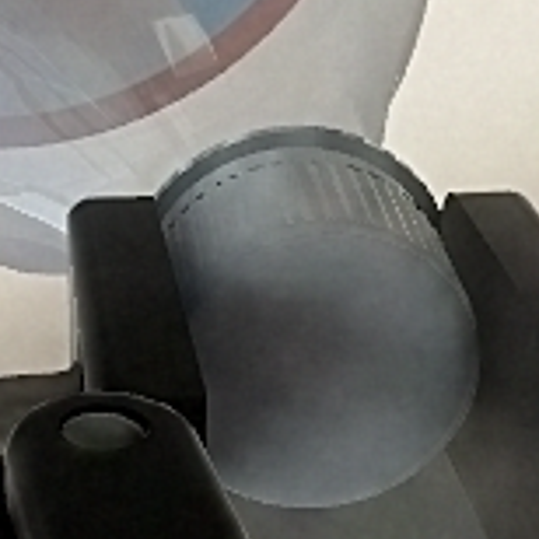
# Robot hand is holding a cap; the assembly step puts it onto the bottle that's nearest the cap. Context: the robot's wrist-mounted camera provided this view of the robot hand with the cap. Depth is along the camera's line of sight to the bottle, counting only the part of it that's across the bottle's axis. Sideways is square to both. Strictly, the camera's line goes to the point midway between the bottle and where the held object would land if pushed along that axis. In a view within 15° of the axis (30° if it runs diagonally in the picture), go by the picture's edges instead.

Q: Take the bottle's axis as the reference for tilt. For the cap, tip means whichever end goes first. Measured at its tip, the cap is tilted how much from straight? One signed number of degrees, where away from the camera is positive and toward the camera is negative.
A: +22.1°
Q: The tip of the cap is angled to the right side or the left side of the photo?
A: It is angled to the right side.
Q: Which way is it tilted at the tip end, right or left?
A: right
